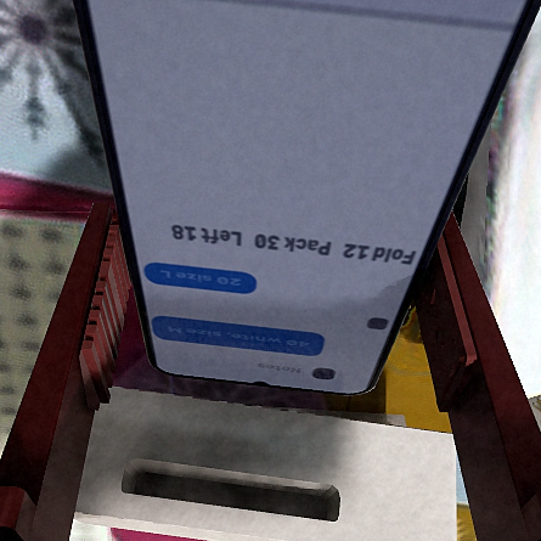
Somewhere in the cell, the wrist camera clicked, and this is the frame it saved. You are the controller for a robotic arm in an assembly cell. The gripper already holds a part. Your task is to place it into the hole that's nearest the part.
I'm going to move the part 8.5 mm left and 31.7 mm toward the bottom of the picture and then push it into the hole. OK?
Not yet. Tilt the part's back end 10.8° toward the bottom of the picture, pivoting on its leading end. Then make that move, and slide it straight in.
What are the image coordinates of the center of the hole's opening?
(231, 489)
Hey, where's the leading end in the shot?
(260, 377)
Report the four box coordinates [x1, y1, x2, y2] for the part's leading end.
[162, 356, 356, 399]
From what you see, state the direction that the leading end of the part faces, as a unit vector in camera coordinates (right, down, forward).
[-0.05, 0.56, 0.83]
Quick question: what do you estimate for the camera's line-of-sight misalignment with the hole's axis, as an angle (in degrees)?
8.2°
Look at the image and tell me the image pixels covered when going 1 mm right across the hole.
2.9
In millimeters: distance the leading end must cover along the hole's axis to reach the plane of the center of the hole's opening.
Hard to tell when looking along the axis: about 23 to 45 mm. A look from the side would help.
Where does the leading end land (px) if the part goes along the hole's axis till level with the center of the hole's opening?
(256, 400)
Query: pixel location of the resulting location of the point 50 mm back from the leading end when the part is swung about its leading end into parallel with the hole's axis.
(271, 312)
